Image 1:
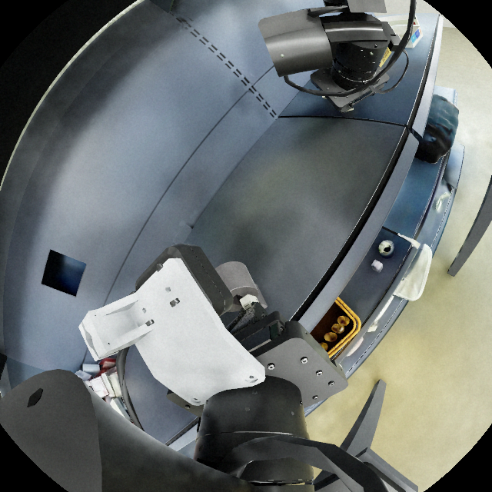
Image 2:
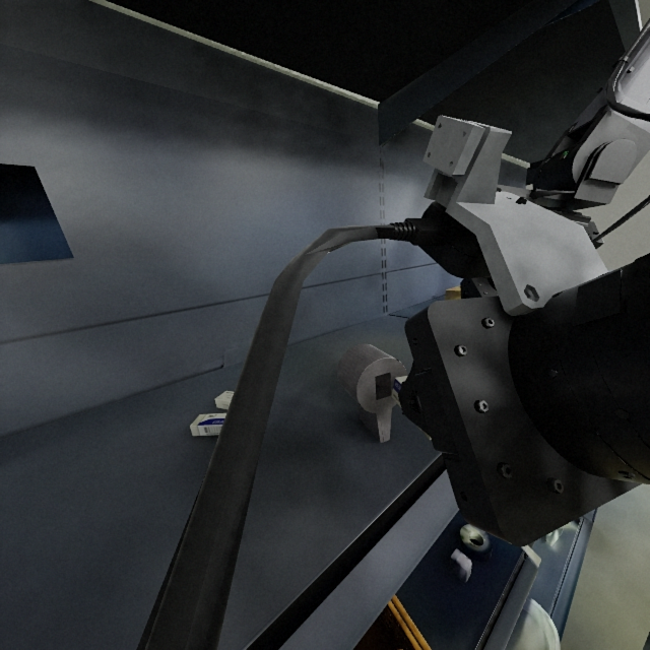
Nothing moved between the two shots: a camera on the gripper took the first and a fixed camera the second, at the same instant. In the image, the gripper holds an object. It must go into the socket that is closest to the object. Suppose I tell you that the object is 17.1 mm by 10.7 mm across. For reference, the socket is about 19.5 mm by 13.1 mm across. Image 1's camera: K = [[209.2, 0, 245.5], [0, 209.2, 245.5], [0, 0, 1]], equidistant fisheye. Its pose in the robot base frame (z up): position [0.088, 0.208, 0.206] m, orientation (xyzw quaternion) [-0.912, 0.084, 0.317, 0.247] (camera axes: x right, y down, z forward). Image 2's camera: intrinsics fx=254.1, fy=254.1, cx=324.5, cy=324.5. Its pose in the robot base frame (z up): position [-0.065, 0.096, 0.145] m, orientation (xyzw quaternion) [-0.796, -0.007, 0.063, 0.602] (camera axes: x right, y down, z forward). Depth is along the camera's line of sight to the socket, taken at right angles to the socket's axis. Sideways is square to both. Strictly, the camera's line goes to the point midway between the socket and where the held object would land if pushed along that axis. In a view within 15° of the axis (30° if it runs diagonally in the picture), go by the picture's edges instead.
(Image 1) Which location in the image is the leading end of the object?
(247, 298)
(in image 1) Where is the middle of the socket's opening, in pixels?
(238, 300)
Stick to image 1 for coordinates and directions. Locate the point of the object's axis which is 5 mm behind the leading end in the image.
(249, 302)
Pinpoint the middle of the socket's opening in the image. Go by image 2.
(383, 386)
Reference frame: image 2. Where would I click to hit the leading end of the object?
(398, 386)
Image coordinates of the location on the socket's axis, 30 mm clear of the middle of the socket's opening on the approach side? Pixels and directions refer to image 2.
(410, 407)
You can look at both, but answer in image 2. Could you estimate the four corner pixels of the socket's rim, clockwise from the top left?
(375, 376), (390, 372), (391, 395), (376, 400)
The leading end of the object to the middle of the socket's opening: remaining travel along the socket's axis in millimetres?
4.2 mm
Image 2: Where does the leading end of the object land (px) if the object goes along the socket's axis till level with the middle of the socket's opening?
(395, 383)
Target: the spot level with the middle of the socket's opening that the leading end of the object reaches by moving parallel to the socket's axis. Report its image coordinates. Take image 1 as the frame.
(246, 294)
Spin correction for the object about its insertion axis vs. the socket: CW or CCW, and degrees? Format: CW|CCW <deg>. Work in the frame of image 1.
CCW 5.9
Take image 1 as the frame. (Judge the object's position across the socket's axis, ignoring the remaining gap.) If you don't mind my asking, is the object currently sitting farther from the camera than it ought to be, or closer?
closer
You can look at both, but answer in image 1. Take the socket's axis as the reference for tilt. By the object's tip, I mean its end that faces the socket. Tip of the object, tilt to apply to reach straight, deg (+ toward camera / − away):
-9.2°
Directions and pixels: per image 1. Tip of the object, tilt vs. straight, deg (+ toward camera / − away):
9.2°
